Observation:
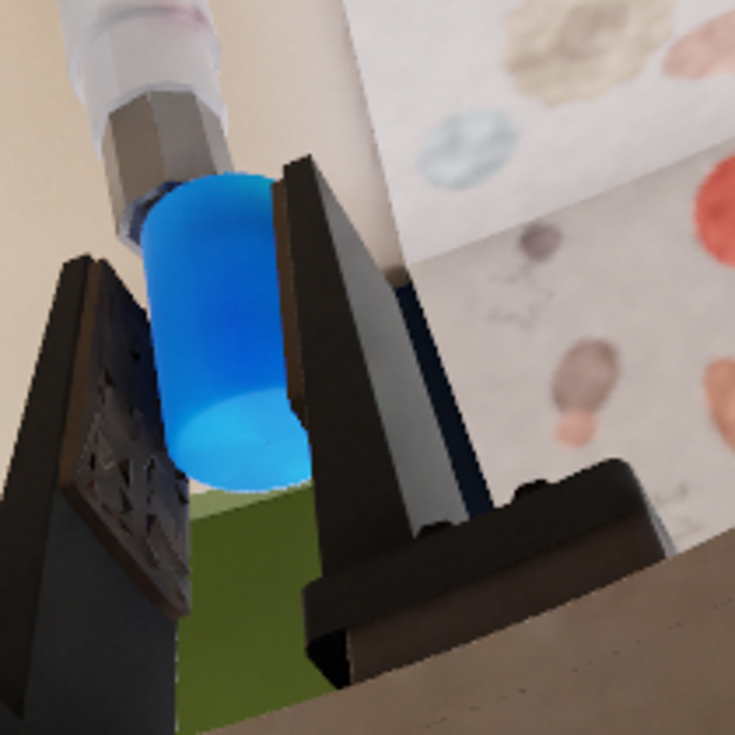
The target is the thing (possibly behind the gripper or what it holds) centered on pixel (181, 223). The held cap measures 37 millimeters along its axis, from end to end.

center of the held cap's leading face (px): [225, 232]
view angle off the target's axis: 48°
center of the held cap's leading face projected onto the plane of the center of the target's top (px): [219, 207]
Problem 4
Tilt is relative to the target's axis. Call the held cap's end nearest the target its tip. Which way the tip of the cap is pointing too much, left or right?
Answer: It points too much to the right.
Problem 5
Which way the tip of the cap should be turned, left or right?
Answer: It should be turned to the left.
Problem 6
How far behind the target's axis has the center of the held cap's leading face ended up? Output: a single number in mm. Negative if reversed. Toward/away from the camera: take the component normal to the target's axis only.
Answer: -1.5
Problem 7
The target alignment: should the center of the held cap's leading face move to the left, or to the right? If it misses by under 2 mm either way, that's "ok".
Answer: left
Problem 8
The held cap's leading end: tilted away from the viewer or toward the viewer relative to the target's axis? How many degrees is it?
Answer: away, 3°
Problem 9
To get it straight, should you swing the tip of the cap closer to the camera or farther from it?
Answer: closer
